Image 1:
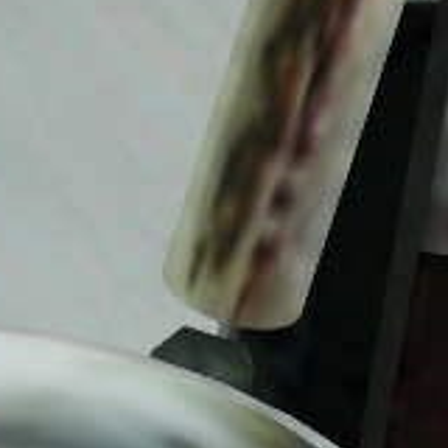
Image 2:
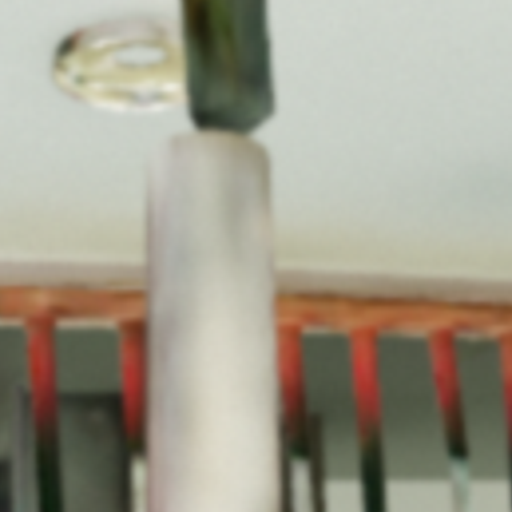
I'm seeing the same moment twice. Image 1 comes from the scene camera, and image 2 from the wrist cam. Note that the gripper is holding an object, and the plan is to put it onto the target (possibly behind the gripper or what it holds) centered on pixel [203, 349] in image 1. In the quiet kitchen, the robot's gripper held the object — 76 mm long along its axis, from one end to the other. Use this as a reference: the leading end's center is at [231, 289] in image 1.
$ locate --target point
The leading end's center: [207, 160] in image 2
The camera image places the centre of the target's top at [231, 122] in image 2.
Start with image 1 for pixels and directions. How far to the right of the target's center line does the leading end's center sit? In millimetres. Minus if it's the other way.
1.6

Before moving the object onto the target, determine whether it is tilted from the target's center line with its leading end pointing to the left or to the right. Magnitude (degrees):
8° left

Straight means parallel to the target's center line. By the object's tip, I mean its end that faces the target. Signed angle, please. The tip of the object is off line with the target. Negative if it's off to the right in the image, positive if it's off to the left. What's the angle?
8°

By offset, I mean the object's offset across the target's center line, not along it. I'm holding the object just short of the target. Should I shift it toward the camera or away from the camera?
I should shift it toward the camera.

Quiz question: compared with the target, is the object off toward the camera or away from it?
Away from it
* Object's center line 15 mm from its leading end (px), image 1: [281, 138]
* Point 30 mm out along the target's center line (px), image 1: [252, 35]
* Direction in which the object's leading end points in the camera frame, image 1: [-0.25, 0.83, 0.50]
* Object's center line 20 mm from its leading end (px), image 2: [211, 347]
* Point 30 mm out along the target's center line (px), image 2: [241, 410]
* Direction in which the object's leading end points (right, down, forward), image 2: [0.00, -0.97, 0.26]
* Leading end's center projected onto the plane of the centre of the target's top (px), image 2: [206, 117]
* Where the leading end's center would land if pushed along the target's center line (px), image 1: [224, 337]
